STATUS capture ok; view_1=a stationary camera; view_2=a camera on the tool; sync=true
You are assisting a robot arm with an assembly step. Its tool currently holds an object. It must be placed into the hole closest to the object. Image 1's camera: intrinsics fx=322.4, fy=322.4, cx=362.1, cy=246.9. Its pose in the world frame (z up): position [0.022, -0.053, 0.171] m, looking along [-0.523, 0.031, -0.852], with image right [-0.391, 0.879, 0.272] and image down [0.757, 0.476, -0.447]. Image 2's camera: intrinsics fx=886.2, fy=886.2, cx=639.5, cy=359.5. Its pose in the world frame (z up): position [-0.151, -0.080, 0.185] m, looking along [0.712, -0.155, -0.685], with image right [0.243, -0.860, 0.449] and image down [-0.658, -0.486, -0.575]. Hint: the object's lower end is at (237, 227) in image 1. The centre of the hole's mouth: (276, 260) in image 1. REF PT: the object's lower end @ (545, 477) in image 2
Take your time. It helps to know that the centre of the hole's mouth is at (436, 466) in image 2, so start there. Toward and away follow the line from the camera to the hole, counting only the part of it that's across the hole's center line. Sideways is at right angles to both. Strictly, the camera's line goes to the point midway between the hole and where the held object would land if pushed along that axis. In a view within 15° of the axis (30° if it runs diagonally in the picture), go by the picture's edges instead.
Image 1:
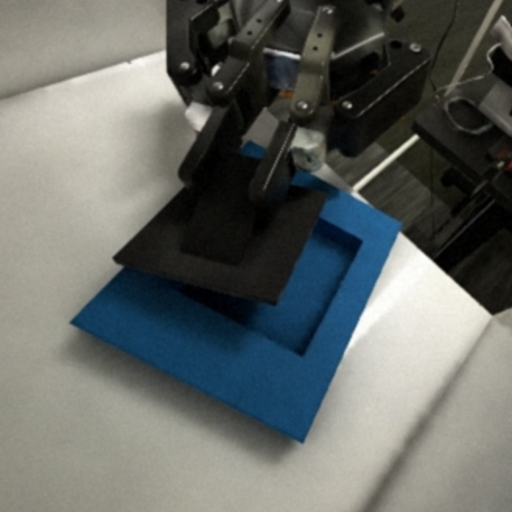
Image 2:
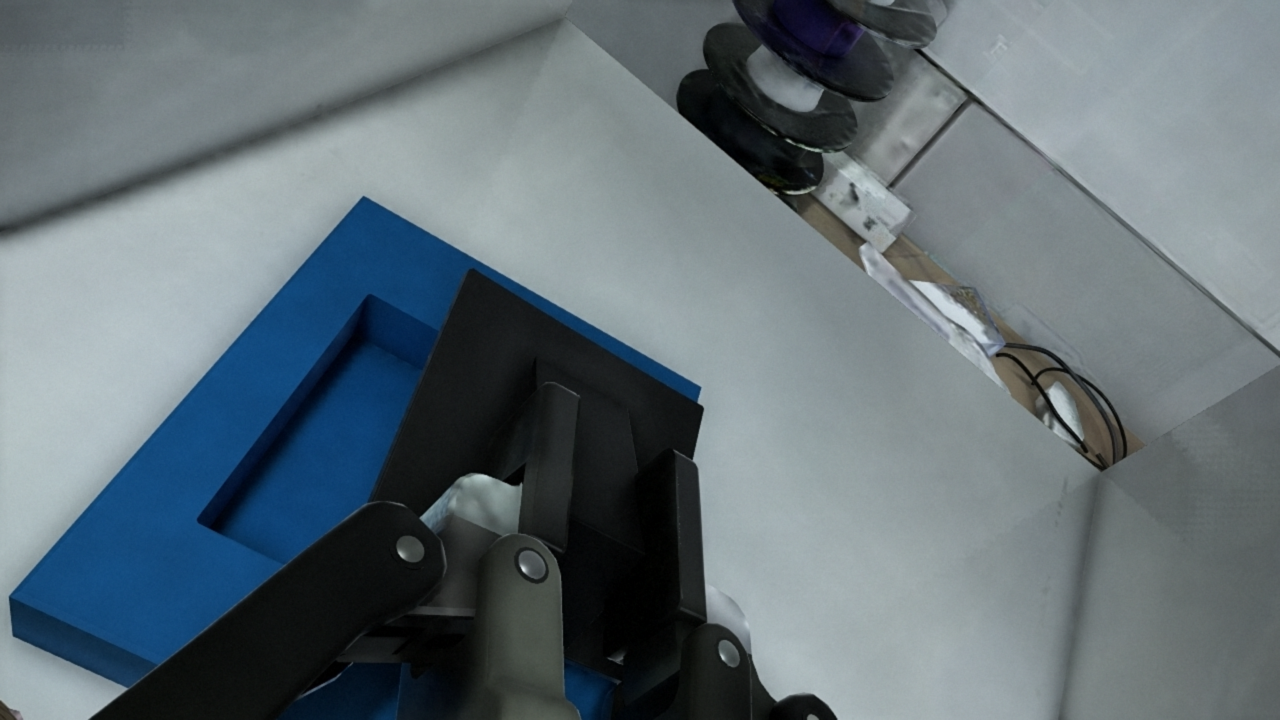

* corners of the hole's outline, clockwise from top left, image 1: (255, 182), (363, 240), (302, 357), (166, 285)
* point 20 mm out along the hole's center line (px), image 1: (278, 241)
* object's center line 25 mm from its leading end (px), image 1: (226, 183)
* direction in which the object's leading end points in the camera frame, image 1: [-0.13, 0.66, 0.74]
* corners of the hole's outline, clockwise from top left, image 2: (369, 292), (613, 426), (519, 679), (194, 521)
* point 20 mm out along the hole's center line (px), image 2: (465, 417)
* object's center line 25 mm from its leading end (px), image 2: (612, 446)
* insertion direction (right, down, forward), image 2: [-0.45, 0.57, 0.68]
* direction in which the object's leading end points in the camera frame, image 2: [-0.59, 0.34, 0.74]
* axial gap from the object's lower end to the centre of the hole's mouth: 13.8 mm
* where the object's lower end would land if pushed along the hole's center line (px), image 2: (522, 508)
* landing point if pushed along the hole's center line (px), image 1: (238, 241)
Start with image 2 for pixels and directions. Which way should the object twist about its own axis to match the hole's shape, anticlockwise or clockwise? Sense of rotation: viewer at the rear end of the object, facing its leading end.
clockwise
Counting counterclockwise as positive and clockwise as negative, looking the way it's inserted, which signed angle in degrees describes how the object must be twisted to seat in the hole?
-9°
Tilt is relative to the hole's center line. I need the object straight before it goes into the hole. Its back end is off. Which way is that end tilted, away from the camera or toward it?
Toward the camera.
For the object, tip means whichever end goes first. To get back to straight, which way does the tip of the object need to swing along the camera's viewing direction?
Toward the camera
